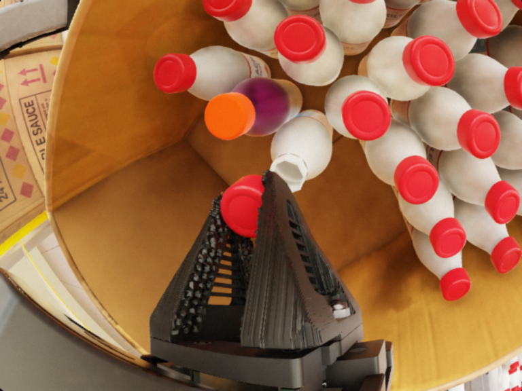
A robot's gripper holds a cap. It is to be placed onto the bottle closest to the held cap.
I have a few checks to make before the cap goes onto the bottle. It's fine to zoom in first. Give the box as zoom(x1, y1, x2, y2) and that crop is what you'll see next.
zoom(170, 130, 300, 260)
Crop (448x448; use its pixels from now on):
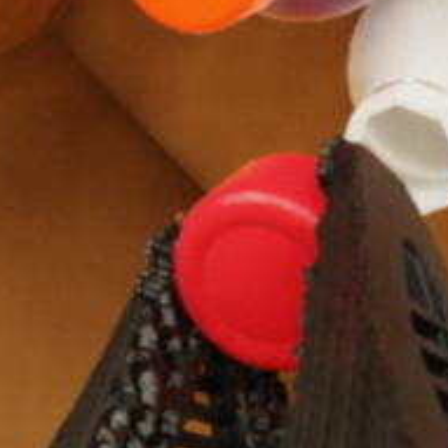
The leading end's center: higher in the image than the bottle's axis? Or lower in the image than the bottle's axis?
lower
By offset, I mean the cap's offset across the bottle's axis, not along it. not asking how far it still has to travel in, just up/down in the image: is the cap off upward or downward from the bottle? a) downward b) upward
a
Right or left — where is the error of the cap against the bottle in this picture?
Left
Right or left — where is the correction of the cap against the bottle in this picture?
Right
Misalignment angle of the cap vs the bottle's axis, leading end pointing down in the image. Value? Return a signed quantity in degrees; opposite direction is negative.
4.4
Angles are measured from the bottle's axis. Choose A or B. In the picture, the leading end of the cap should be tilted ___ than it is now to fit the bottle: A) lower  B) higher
B
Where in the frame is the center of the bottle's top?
[401, 160]
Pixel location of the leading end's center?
[298, 246]
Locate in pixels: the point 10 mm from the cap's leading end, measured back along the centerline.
[272, 274]
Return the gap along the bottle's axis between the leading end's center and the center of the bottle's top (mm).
30.1
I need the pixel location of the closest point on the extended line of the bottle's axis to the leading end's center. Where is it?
[358, 238]
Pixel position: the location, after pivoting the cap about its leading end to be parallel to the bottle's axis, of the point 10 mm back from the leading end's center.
[275, 279]
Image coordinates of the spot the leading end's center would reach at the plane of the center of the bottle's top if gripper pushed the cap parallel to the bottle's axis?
[351, 168]
